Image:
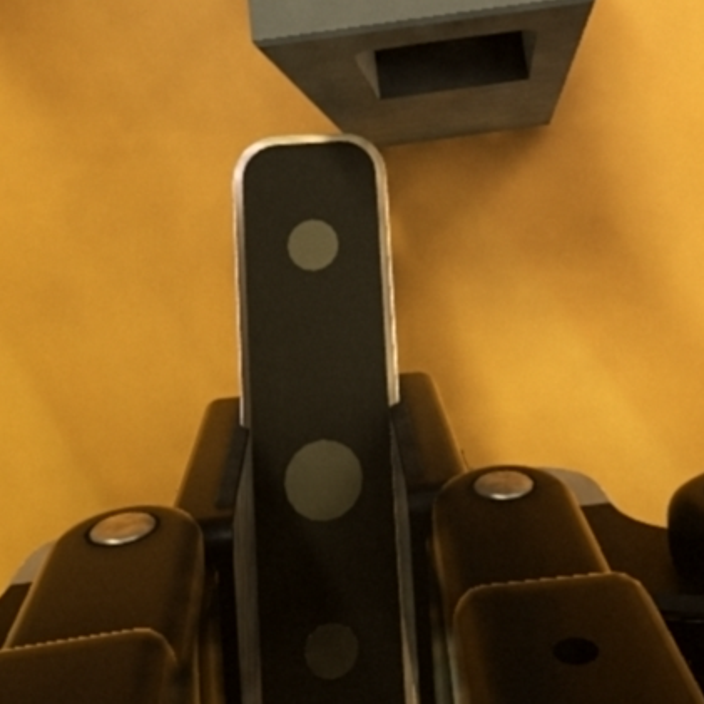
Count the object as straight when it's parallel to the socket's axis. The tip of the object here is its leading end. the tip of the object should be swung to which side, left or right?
left
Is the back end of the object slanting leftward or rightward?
It slants leftward.
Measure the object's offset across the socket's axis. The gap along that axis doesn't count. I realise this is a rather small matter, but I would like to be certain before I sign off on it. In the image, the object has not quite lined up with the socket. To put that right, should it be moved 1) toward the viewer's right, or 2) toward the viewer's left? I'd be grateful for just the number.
1
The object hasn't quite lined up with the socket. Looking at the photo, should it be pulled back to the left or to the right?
It should be pulled back to the right.
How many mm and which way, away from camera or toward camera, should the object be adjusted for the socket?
17.0 mm toward the camera.
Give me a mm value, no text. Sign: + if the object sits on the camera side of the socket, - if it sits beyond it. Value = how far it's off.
-17.0
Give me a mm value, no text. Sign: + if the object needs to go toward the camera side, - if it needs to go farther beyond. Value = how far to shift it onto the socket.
17.0
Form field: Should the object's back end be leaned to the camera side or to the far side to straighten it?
The back end should be leaned 5° to the camera side.
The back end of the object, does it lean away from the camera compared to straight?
Yes
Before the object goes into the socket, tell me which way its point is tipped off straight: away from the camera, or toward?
Toward
